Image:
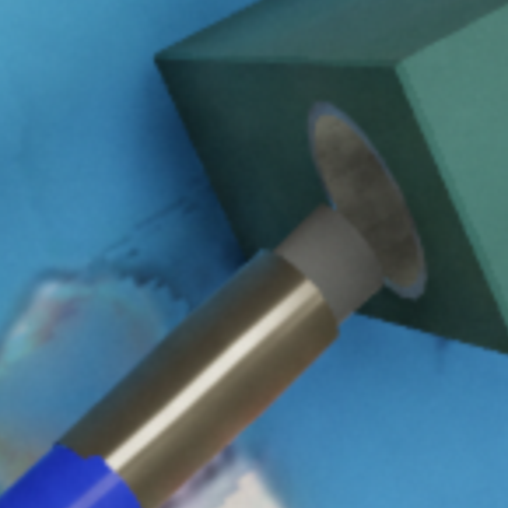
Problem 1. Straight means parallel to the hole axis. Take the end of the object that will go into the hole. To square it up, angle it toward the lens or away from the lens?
Toward the lens
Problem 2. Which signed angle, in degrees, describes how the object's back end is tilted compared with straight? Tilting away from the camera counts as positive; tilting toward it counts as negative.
-4°
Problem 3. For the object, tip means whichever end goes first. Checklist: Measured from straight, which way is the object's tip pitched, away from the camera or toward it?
The tip is pitched 4° away from the camera.
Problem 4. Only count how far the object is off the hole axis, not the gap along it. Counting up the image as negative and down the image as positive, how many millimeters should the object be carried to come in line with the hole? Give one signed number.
-2 mm
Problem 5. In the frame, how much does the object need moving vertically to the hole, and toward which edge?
2 mm, toward the top edge
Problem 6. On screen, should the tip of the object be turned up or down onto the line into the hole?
down
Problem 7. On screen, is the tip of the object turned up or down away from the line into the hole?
up
